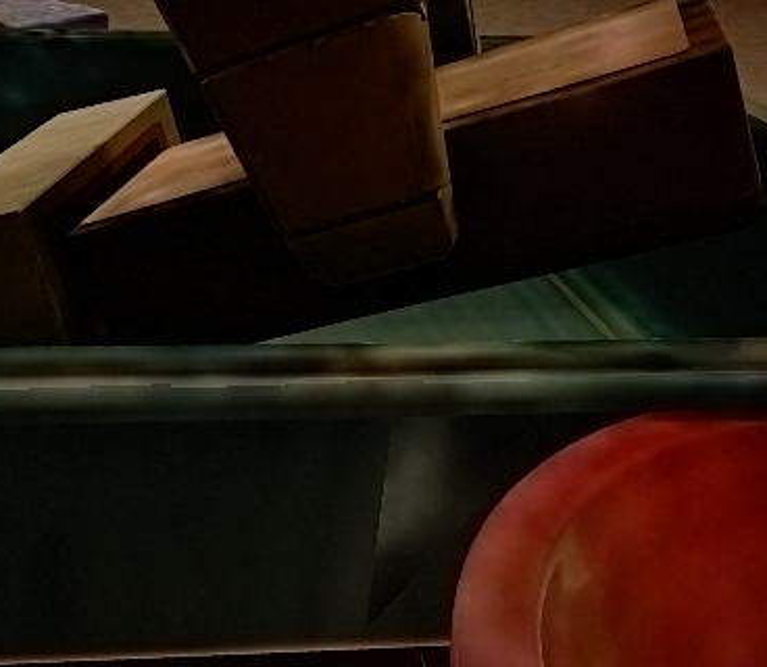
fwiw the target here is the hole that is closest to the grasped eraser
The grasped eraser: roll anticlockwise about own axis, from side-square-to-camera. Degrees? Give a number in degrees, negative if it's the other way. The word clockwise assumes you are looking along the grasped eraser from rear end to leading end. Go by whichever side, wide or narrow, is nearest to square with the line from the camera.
14
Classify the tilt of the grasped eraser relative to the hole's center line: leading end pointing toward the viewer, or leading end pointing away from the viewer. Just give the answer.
Away
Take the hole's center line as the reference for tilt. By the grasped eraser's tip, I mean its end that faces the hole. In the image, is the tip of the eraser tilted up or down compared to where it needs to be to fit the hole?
down
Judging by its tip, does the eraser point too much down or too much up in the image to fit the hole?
down
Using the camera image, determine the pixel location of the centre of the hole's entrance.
(137, 252)
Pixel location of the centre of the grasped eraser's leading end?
(142, 253)
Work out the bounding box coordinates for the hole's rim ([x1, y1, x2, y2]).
[57, 135, 198, 391]
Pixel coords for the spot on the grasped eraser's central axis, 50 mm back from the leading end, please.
(357, 194)
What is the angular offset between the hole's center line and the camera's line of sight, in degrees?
68°
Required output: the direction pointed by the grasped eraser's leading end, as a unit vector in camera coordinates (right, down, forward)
[-0.91, 0.22, 0.36]
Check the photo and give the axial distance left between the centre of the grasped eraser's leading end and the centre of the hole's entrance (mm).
2 mm
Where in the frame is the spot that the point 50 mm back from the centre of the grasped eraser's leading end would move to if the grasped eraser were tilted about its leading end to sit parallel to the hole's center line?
(364, 209)
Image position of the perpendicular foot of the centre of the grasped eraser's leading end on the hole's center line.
(146, 250)
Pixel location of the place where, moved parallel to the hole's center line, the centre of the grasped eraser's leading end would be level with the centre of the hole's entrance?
(132, 255)
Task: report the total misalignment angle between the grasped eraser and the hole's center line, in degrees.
5°
